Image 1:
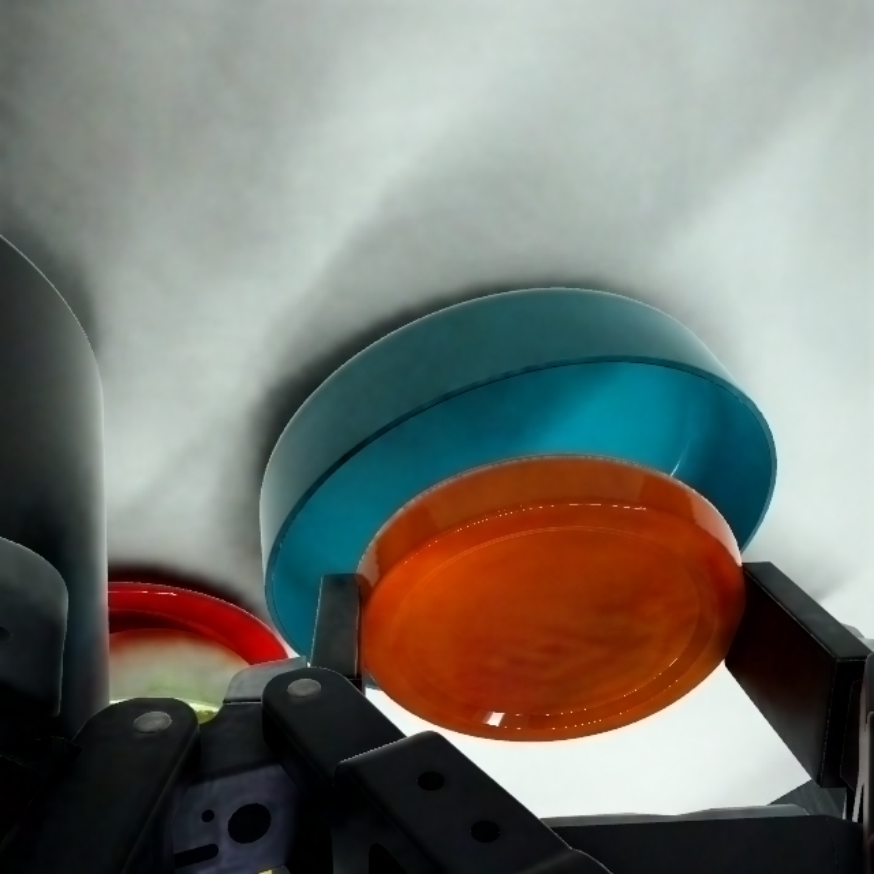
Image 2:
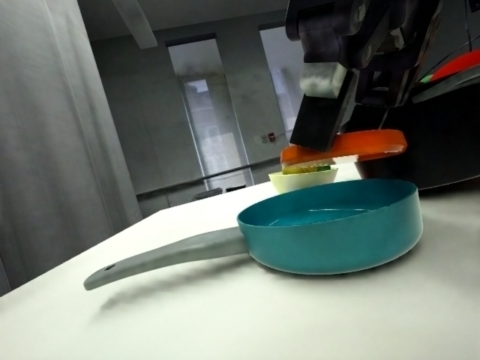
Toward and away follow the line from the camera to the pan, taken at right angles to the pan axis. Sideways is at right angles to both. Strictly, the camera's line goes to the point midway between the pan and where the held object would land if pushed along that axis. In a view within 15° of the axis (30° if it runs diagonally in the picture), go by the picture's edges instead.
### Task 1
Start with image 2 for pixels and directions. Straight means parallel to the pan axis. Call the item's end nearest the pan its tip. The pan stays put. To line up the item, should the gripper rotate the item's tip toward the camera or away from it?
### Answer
Rotate the tip 7.0° away from the camera.
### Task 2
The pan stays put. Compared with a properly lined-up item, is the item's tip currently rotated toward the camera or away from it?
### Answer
The tip is rotated 7.0° toward the camera.
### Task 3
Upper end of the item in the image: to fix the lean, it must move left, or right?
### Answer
left
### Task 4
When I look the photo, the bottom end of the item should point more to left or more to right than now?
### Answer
right
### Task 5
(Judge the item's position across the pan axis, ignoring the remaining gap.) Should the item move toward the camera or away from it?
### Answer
away
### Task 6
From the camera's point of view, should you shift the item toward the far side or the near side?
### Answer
The far side
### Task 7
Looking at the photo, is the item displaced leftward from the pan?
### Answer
No
